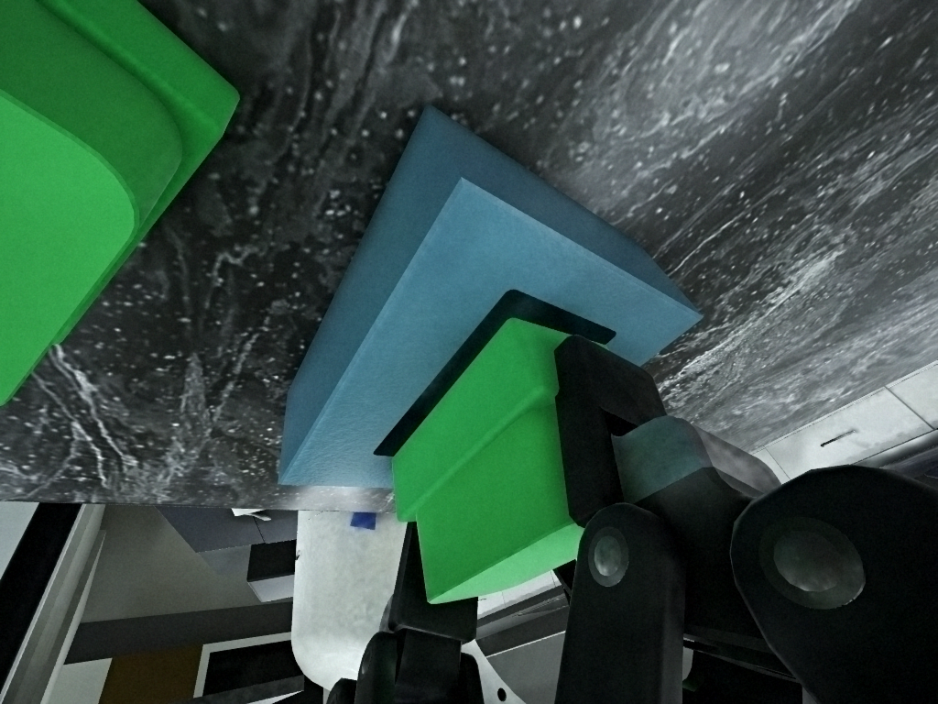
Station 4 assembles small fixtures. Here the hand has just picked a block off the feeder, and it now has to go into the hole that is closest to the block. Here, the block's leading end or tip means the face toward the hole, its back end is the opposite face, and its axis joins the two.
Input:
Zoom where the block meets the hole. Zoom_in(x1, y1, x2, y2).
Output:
zoom_in(230, 140, 770, 680)
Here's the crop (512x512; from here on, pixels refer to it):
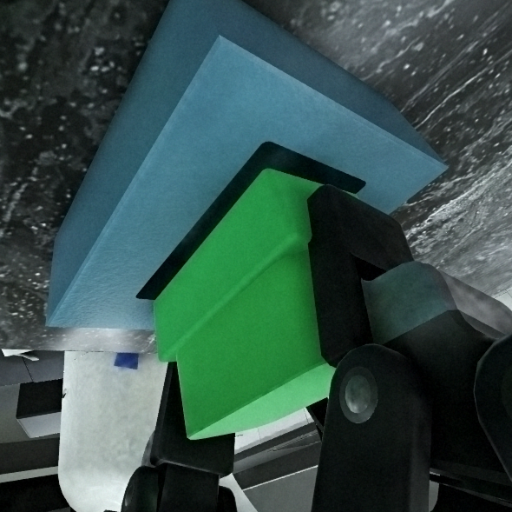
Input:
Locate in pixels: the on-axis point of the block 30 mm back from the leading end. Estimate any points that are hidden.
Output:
[277, 361]
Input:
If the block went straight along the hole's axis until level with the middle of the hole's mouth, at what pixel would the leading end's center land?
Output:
[244, 252]
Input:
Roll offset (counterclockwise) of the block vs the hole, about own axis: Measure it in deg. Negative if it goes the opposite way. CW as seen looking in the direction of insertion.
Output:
3
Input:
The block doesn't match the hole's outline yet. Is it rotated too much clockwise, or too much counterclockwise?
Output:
It's rotated too much counterclockwise.
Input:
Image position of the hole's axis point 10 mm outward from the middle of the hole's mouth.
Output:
[249, 276]
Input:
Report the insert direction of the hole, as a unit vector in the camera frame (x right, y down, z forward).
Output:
[-0.22, -0.74, 0.63]
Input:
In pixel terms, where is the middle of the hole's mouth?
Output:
[240, 245]
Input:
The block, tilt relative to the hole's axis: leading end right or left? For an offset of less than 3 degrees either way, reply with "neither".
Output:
neither
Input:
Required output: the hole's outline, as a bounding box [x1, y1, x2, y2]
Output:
[133, 139, 368, 305]
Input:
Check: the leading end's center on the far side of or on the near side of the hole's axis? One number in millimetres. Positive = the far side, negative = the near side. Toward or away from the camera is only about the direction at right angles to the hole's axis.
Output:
4
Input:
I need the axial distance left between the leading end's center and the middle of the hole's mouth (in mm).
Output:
1 mm
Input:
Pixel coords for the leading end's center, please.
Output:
[244, 254]
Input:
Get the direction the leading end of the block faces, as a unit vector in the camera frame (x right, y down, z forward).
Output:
[-0.22, -0.75, 0.62]
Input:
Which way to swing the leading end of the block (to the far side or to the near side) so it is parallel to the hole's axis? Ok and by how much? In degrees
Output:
Far side, 1 degree
